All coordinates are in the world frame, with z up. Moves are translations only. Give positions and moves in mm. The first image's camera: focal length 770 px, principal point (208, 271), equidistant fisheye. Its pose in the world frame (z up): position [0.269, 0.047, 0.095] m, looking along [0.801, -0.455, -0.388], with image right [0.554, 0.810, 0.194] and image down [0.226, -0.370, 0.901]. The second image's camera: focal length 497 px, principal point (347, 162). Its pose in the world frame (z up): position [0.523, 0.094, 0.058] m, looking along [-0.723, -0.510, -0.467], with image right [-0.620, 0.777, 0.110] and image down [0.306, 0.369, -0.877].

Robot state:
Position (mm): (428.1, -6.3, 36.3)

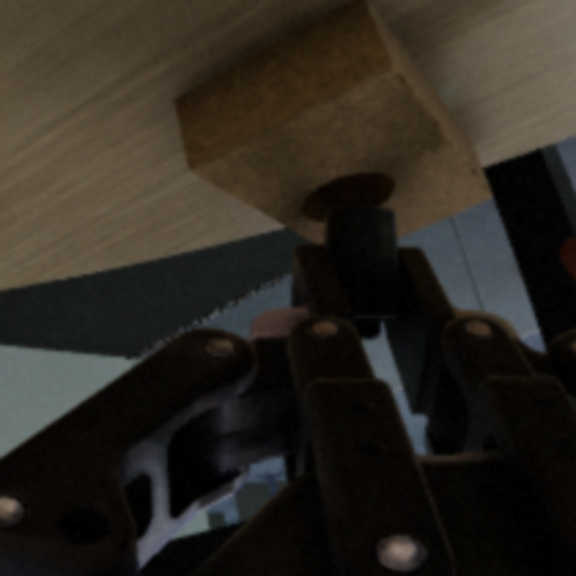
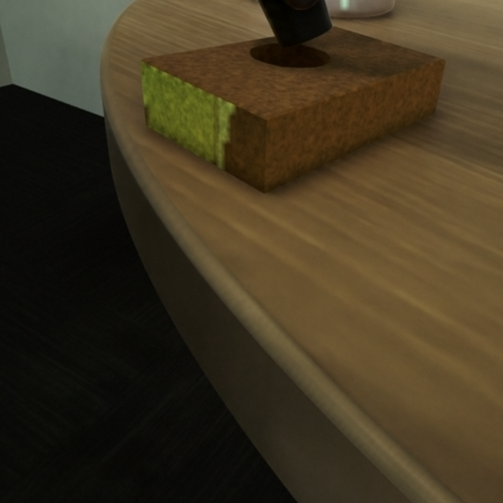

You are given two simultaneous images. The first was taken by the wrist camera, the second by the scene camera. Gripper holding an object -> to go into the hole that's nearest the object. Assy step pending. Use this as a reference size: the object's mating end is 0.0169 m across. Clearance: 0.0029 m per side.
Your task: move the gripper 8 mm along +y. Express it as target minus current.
(0.0, 8.0, 0.0)
